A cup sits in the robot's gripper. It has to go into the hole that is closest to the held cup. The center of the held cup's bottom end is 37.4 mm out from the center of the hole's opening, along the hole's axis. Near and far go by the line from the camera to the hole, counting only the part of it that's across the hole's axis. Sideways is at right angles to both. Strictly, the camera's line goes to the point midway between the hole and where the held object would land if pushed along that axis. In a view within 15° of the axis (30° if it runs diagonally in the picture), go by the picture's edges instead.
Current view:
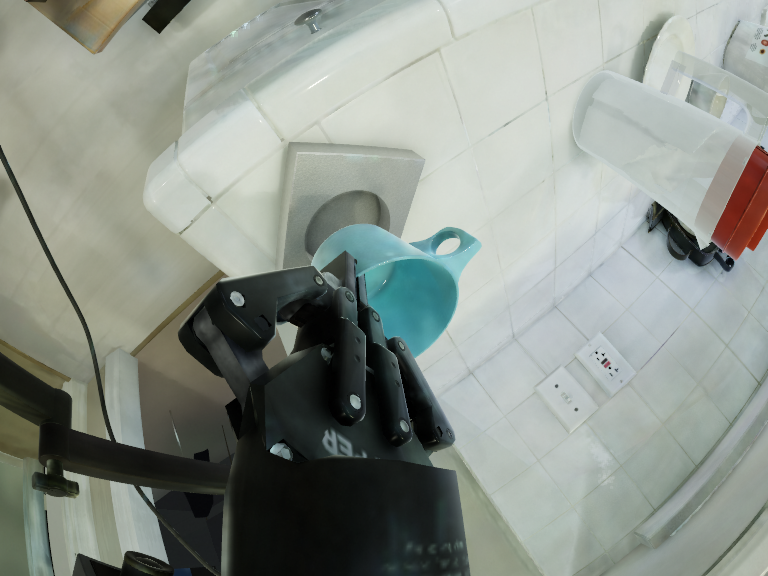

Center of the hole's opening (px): (349, 233)
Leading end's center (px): (353, 264)
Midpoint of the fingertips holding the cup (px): (341, 268)
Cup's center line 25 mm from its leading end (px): (367, 284)
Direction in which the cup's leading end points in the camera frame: [-0.43, -0.59, 0.69]
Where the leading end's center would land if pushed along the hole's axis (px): (335, 237)

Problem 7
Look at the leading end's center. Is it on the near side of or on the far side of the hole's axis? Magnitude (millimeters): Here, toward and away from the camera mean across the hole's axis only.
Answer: 6.2 mm to the near side

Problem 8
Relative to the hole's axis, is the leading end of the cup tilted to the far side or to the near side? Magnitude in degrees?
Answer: 5° to the far side

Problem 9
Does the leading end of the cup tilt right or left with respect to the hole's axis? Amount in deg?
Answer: 0°
